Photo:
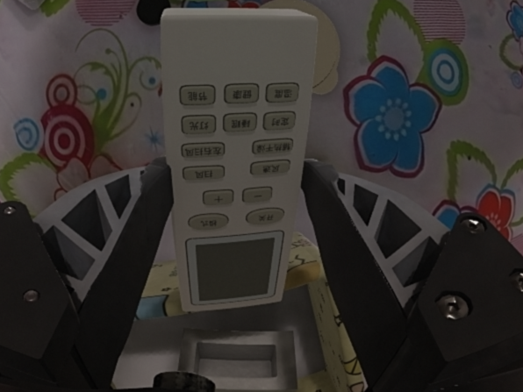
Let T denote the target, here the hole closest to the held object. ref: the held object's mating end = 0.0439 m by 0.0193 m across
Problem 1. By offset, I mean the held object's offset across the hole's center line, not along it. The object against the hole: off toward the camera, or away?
away

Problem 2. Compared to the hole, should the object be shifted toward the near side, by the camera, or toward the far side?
Toward the near side, 7.4 mm.

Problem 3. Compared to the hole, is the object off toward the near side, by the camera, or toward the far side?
Toward the far side, 7.4 mm.

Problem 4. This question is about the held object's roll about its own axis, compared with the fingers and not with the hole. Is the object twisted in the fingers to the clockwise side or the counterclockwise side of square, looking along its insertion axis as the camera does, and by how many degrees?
the counterclockwise side, 10 degrees

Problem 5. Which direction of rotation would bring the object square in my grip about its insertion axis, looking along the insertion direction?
Clockwise

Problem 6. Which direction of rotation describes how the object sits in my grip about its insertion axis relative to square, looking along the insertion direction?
Counterclockwise

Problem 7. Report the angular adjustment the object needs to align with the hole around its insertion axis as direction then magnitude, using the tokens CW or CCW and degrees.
CW 11

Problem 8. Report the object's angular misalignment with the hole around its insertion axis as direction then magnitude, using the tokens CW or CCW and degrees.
CCW 11

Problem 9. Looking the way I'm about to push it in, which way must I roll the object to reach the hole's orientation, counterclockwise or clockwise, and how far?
Clockwise, 11°.

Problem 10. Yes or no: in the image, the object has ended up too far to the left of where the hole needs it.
Yes

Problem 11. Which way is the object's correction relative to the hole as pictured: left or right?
Right

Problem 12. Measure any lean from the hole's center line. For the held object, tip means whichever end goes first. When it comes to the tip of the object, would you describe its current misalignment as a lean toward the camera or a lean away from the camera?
Toward
